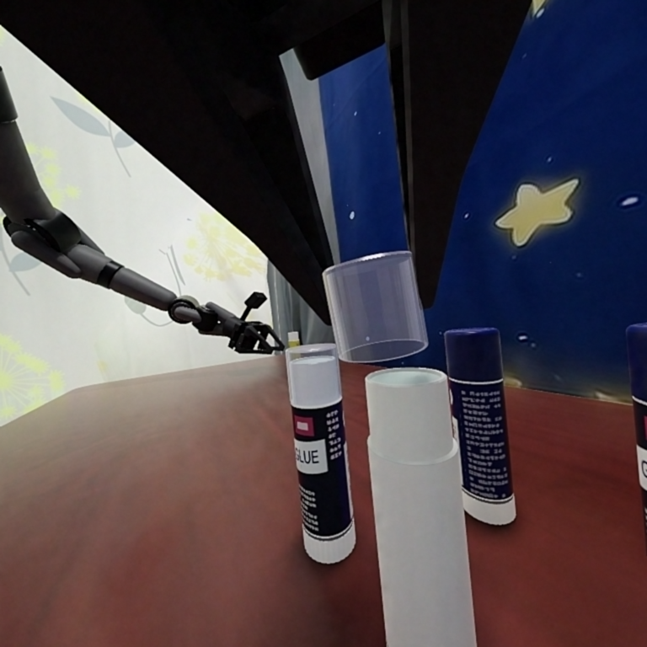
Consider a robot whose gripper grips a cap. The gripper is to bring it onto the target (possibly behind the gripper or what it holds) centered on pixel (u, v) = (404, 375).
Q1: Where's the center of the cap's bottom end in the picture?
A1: (381, 349)
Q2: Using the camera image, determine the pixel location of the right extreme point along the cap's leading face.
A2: (428, 343)
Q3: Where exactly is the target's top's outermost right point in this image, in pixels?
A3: (446, 373)
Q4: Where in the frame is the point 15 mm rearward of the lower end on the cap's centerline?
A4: (372, 297)
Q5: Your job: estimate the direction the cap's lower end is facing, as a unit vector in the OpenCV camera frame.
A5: [0.19, 0.98, 0.08]
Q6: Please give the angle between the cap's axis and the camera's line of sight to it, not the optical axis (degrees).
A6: 77.6
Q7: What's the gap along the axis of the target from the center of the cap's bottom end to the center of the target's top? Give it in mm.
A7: 8.2 mm
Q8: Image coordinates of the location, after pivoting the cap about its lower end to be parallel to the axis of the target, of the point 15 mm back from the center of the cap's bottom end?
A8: (376, 297)
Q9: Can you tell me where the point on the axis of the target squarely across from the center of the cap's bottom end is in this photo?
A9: (401, 347)
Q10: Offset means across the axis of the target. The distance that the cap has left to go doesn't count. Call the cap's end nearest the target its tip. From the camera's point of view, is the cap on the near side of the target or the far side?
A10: The near side.
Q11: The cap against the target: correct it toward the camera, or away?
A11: away
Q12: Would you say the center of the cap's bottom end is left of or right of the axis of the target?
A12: Left
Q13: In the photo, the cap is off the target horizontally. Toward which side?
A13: The left side
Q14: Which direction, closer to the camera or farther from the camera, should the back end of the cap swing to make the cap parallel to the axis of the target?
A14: Farther
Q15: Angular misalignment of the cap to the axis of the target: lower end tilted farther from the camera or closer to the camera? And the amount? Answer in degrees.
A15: 5.3 degrees farther
